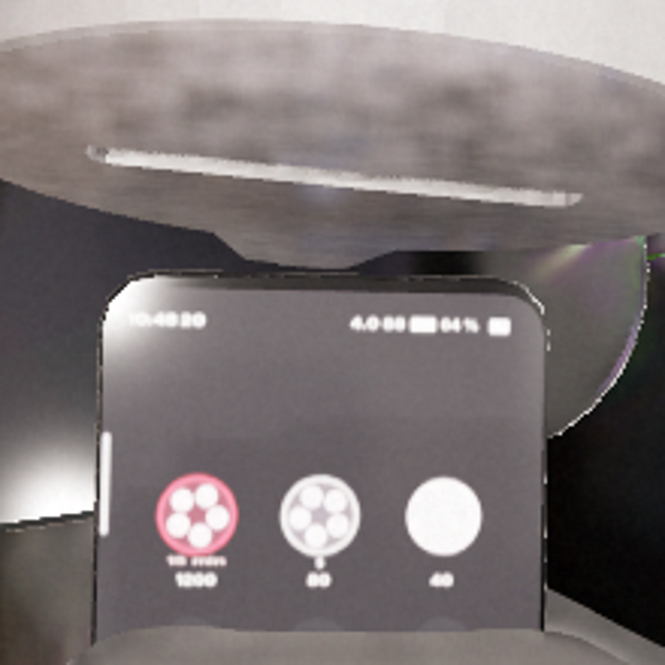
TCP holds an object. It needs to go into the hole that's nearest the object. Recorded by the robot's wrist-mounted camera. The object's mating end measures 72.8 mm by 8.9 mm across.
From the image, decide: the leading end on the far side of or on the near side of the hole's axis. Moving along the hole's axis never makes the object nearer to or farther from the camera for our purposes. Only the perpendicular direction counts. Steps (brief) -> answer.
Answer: Leading end at [328, 272], hole at [336, 178]
Gap along the axis ≈ 11.8 mm
Pushed straight in, it lands at [333, 202]
Its miss has a component of 23.9 px to the far side
Scale that way ≈ 1.41 px/mm
Offset = 23.9 / 1.41 = 17.0 mm
Answer: Far side
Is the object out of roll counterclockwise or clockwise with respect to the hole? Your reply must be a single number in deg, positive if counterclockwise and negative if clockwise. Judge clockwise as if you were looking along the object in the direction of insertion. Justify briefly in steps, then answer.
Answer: Across its leading end, its midline runs from [129, 267] to [521, 277]
Matched to the hole, that would run from [129, 267] to [520, 277]
So it's rolled about 1° counterclockwise
Answer: 1
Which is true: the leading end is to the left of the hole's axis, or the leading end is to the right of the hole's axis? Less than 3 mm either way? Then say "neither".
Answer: neither
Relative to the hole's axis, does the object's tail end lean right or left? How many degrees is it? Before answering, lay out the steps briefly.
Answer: Leading end at [328, 272]
50 mm back along its center line: [321, 582]
If it were straight, that would be at [303, 590]
The difference has a component of 17.2 px right
At about 6.32 px/mm, that's 17.2 / 6.32 = 2.7 mm
Its tail end leans asin(2.7 / 50) = 3° that way, so its leading end points left
Answer: 3 degrees right
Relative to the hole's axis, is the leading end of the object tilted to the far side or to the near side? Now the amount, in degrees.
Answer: 8 degrees to the near side
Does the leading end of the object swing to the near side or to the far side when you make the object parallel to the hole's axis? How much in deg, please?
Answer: 8 degrees to the far side
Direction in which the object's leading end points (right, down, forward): [0.02, -1.00, 0.04]
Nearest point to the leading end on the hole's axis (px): [330, 255]
